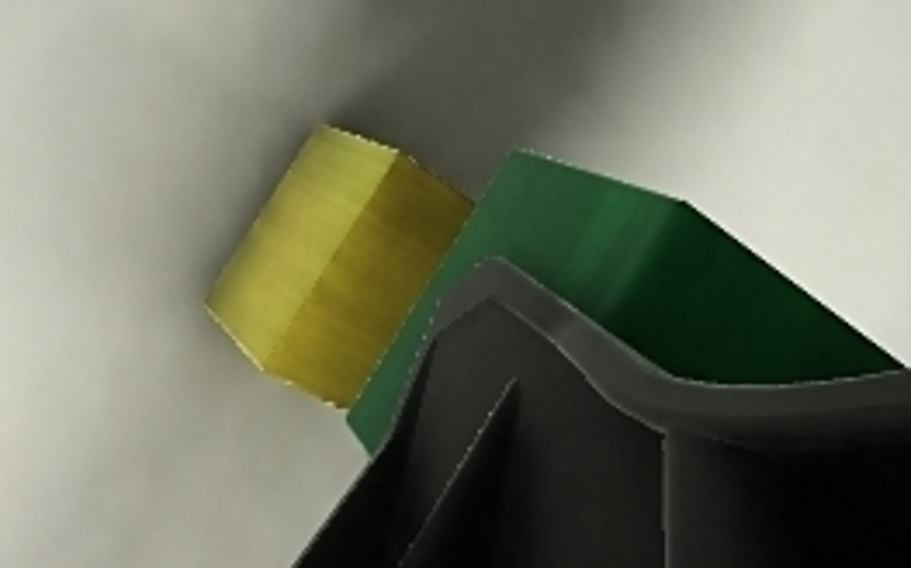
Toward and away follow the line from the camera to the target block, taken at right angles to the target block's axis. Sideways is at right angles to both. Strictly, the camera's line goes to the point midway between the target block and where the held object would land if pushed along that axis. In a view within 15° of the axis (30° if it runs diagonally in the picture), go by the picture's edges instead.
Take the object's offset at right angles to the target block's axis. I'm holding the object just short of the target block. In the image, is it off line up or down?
up
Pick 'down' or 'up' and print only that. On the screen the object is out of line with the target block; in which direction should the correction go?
down
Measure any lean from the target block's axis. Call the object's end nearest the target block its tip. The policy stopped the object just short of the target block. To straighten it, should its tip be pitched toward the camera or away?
Its tip should be pitched toward the camera.
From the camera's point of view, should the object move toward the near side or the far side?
Toward the far side.
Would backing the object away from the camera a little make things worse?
No
